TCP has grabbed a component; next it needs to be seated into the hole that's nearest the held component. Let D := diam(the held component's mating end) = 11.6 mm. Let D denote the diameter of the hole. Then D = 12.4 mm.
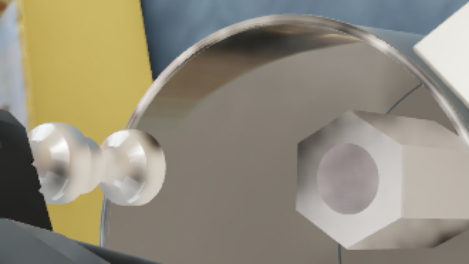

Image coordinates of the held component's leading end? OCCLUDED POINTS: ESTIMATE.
(139,167)
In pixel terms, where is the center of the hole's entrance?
(347,178)
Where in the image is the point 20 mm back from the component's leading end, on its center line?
(45,163)
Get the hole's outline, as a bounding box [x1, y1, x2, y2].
[317, 143, 378, 214]
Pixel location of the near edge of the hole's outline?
(379,180)
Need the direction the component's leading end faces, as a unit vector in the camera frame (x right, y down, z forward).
[0.71, 0.12, 0.70]
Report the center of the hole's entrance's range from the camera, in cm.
20.2 cm
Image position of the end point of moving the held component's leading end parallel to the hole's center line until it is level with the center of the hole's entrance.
(302,177)
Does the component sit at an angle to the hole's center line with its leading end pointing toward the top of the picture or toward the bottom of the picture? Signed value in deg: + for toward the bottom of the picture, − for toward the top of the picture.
0
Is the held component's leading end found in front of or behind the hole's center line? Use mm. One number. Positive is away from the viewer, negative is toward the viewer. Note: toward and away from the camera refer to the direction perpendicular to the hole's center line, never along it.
9.2
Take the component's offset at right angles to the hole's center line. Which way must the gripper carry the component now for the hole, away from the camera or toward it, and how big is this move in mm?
Toward the camera, 9.2 mm.
